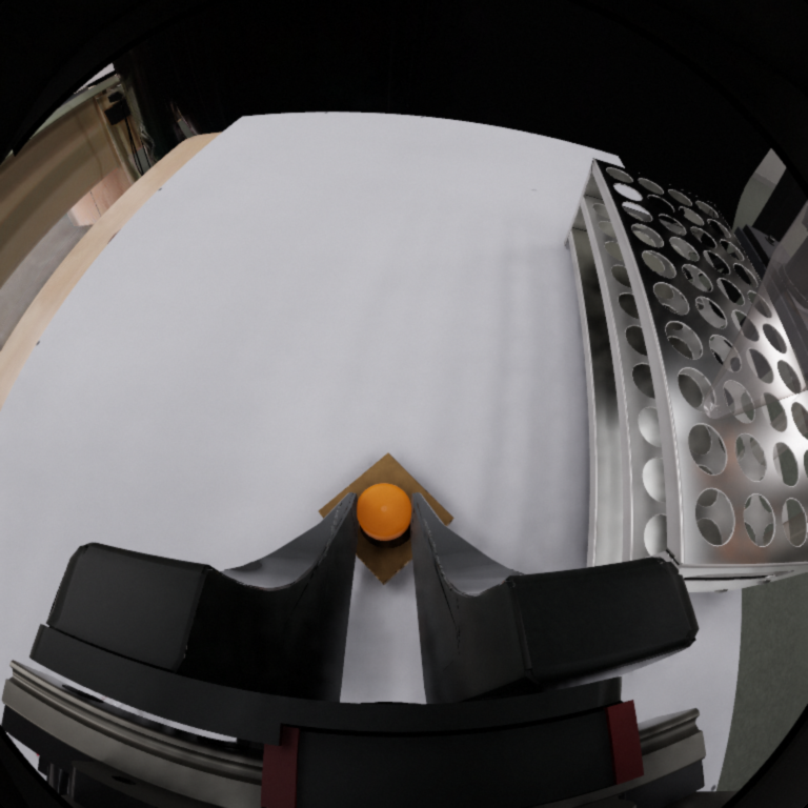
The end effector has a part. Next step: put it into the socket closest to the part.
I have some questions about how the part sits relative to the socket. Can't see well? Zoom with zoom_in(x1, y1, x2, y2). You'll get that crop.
zoom_in(320, 450, 440, 570)
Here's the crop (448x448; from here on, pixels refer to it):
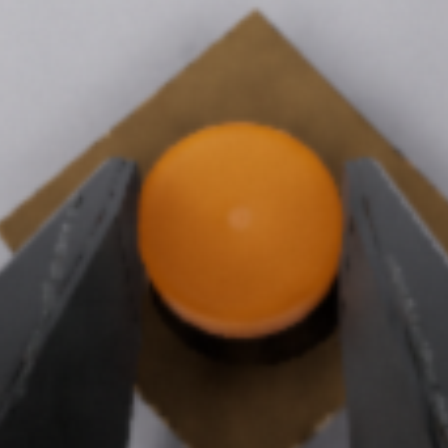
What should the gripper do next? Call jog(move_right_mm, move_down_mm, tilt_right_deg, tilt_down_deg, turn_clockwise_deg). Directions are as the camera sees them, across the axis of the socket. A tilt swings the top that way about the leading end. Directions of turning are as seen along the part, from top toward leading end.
jog(1.0, 1.9, 1, -1, 0)
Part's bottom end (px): [242, 241]
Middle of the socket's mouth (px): [251, 261]
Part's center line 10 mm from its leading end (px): [239, 220]
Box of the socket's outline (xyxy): [145, 160, 358, 366]
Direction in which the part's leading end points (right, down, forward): [-0.01, 0.47, 0.88]
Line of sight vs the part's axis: 12°
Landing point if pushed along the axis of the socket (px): [242, 244]
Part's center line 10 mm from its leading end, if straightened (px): [240, 219]
